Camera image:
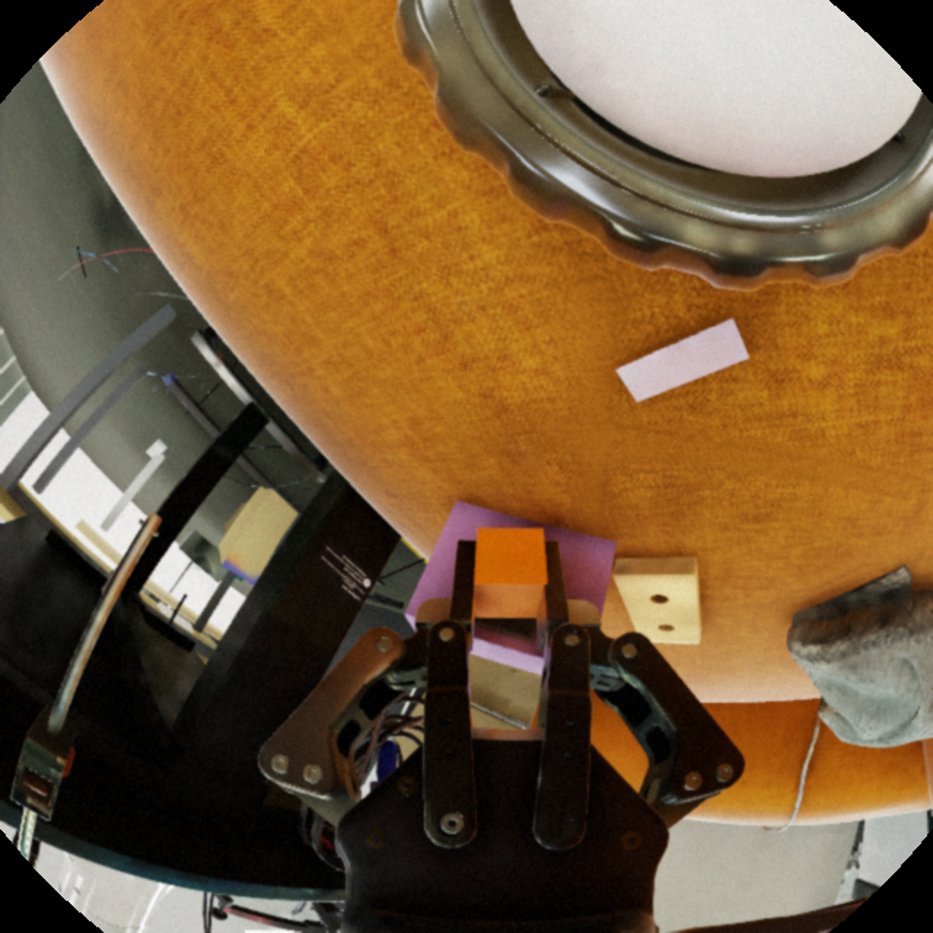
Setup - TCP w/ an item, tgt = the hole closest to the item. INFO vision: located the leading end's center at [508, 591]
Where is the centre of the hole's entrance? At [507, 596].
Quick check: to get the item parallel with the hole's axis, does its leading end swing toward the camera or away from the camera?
Away
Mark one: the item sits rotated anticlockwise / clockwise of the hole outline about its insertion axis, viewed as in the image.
anticlockwise
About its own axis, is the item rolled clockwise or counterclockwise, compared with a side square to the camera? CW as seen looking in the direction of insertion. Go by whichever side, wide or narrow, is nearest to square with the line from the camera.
Counterclockwise
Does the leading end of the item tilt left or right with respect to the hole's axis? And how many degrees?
0°
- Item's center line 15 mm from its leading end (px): [509, 570]
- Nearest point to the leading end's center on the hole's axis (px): [507, 591]
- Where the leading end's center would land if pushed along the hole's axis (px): [507, 595]
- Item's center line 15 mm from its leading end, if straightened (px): [509, 576]
